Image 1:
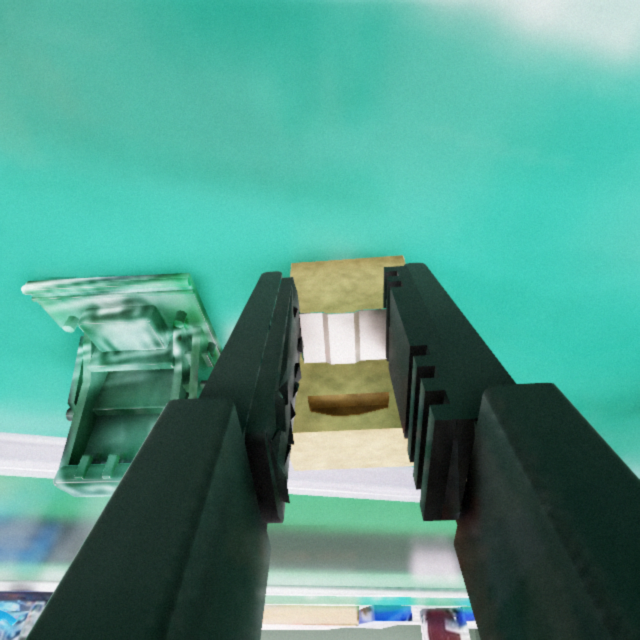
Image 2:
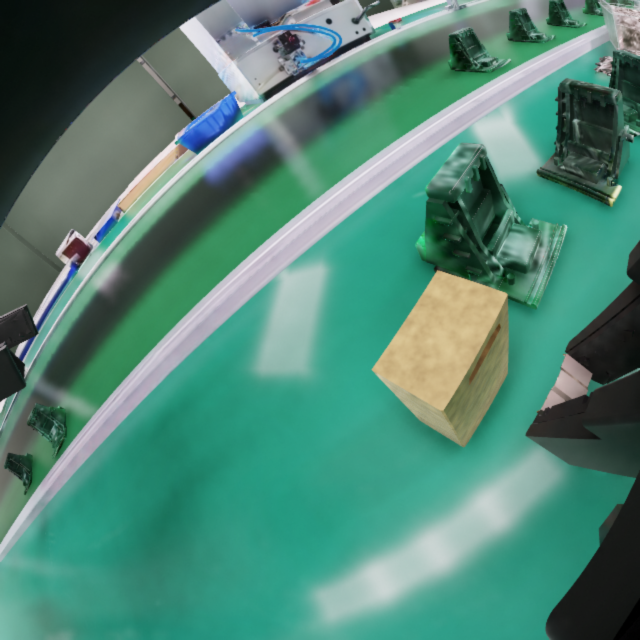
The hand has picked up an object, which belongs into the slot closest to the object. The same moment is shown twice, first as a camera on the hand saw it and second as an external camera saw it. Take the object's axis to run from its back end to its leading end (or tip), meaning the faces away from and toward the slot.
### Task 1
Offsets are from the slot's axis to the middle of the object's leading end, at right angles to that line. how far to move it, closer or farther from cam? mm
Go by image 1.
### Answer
farther, 1.7 mm
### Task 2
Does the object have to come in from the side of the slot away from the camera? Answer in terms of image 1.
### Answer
No
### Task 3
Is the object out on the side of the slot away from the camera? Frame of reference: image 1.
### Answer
No
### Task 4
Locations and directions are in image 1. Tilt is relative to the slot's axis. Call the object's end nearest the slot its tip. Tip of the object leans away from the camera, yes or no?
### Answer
No
